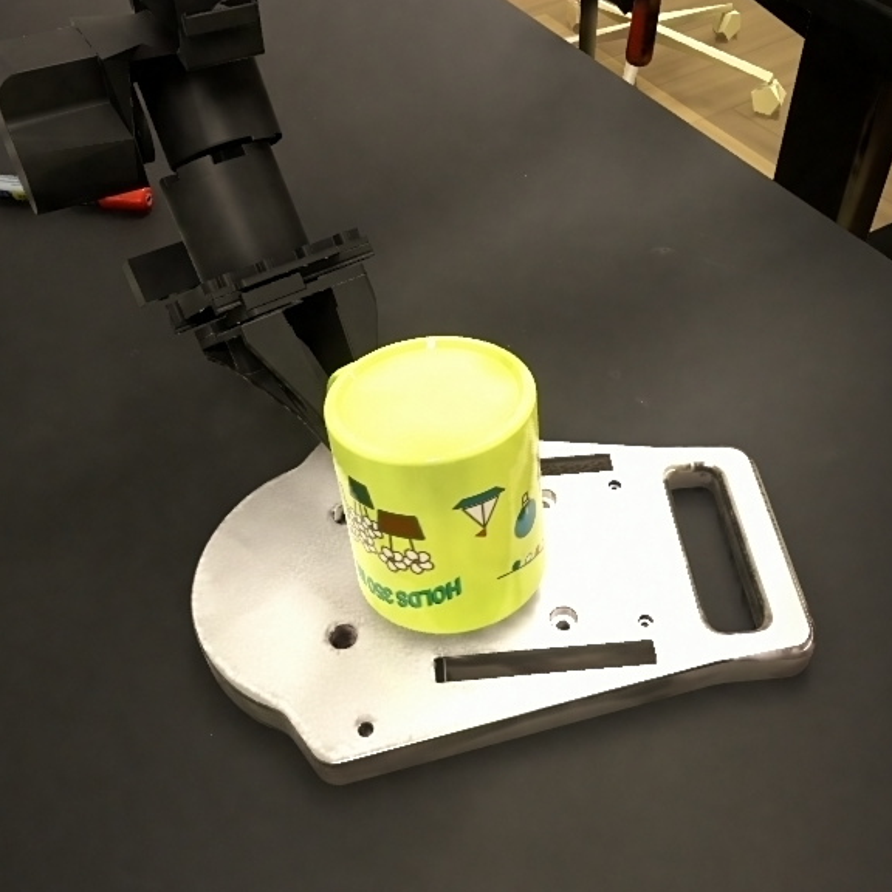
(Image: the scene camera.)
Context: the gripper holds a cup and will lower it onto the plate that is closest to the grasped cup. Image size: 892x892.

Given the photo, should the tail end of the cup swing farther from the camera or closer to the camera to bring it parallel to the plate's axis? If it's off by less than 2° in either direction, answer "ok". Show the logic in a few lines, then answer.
If it were straight, the cup would be seen about 35° from end-on
It's seen about 44° from end-on
Its tail end leans 44 - 35 = 9° farther from the camera, so its bottom points closer to the camera
So: Closer

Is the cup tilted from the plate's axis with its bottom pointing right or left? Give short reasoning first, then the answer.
Bottom at (452, 561)
50 mm back along its center line: (440, 479)
If it were straight, that would be at (446, 491)
The difference has a component of 5.0 px left
At about 2.38 px/mm, that's 5.0 / 2.38 = 2.1 mm
Its tail end leans asin(2.1 / 50) = 2° that way, so its bottom points right
So: Right

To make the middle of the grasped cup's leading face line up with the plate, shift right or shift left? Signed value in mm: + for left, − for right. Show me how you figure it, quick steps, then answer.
Bottom at (452, 561), plate at (489, 560)
Gap along the axis ≈ 18.5 mm
Pushed straight on, it lands at (453, 584)
Its miss has a component of 37.2 px left
Scale that way ≈ 2.11 px/mm
Offset = 37.2 / 2.11 = 17.6 mm
So: -17.6

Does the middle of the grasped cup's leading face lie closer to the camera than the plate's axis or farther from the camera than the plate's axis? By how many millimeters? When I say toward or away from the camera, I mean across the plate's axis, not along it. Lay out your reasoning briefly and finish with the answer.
Bottom at (452, 561), plate at (489, 560)
Gap along the axis ≈ 18.5 mm
Pushed straight on, it lands at (453, 584)
Its miss has a component of 21.9 px closer to the camera
Scale that way ≈ 1.75 px/mm
Offset = 21.9 / 1.75 = 12.5 mm
So: Closer, 12.5 mm

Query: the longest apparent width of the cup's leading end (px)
188 px

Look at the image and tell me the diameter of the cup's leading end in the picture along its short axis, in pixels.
136 px

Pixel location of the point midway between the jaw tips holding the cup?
(364, 455)

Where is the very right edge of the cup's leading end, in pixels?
(545, 553)

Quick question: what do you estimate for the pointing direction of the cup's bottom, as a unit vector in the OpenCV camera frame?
[0.08, 0.78, 0.62]
